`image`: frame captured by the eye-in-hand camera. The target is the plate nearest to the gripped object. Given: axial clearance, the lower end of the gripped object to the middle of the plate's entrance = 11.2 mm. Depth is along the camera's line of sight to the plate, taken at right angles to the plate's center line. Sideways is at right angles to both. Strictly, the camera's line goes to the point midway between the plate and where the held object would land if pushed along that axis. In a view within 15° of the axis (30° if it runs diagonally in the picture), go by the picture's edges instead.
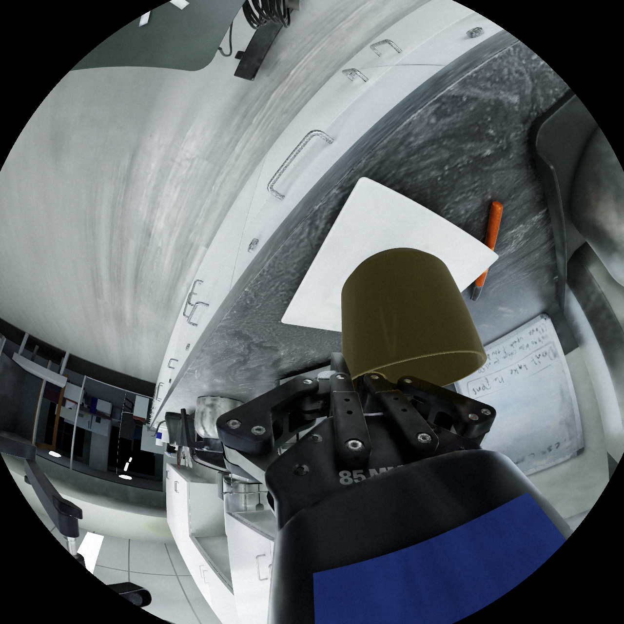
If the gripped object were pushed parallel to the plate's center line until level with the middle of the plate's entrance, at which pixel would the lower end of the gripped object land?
(390, 270)

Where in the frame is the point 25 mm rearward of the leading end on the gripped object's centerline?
(399, 302)

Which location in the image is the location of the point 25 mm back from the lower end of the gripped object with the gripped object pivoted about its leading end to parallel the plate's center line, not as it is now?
(401, 301)

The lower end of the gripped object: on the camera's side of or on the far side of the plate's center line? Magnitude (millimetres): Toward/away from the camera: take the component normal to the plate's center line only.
26.8 mm to the camera's side

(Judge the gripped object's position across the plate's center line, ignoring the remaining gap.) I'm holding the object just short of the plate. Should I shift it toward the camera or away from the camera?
I should shift it away from the camera.

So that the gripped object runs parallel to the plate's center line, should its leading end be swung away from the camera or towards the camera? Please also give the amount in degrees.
0.4° away

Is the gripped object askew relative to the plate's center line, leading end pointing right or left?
right

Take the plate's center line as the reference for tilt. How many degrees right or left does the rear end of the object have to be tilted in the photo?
3.4° right.

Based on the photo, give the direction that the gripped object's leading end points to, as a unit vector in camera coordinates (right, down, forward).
[-0.01, -0.84, 0.53]

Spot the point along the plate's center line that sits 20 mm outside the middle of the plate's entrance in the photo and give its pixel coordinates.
(400, 302)

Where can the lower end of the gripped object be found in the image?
(393, 279)

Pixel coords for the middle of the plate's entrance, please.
(395, 287)

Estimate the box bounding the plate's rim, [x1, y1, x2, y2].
[288, 181, 495, 336]
